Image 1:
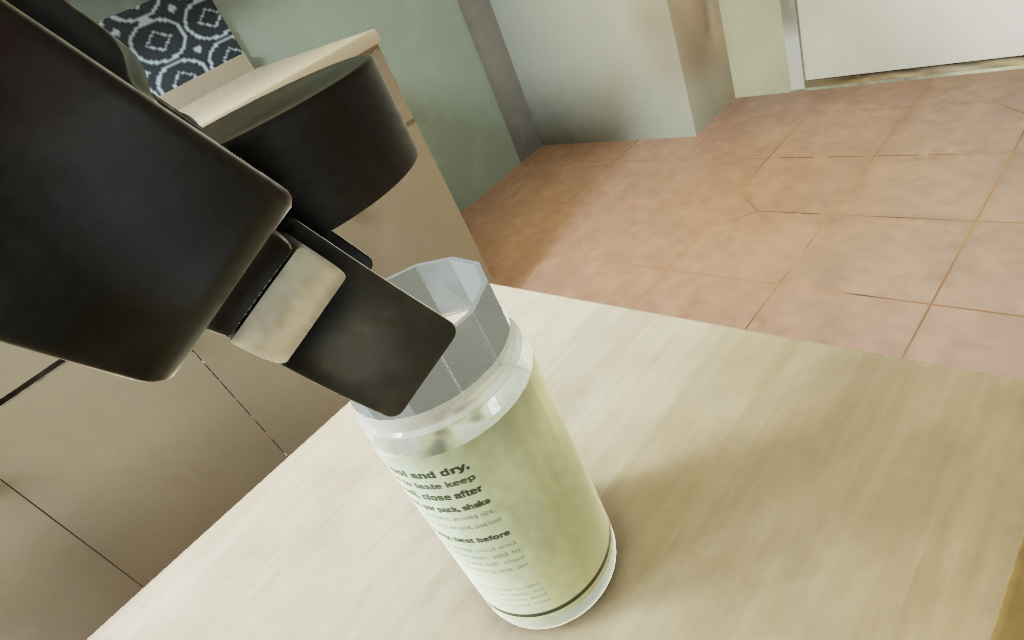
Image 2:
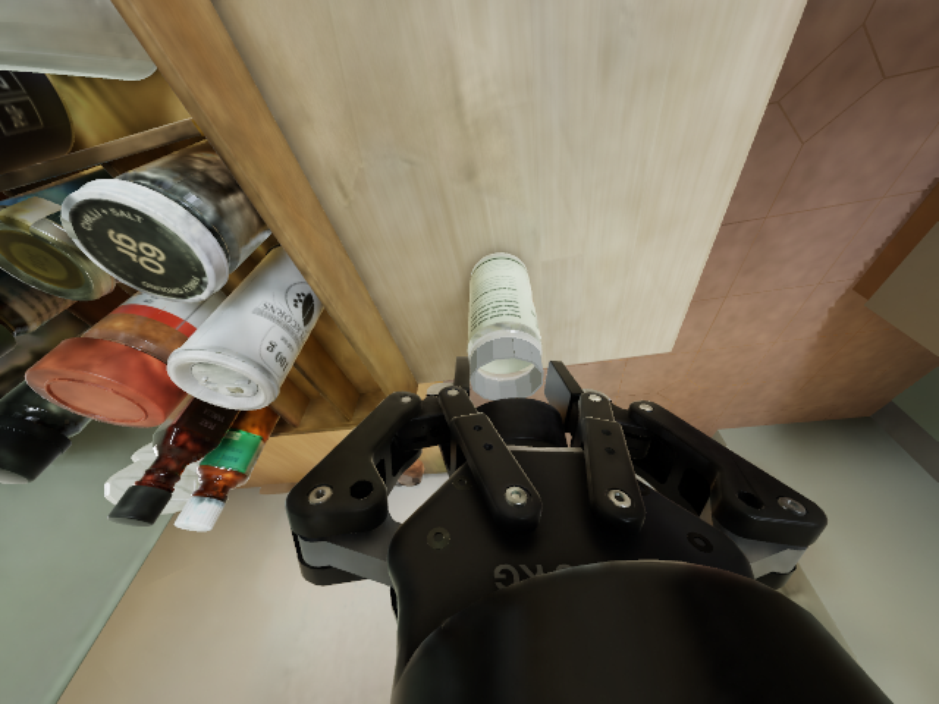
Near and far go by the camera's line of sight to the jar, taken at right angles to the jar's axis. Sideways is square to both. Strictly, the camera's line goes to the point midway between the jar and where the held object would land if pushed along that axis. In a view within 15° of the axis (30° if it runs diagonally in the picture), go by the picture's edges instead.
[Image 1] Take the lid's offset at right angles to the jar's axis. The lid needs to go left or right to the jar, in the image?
Right
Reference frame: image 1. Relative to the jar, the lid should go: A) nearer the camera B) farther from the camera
B
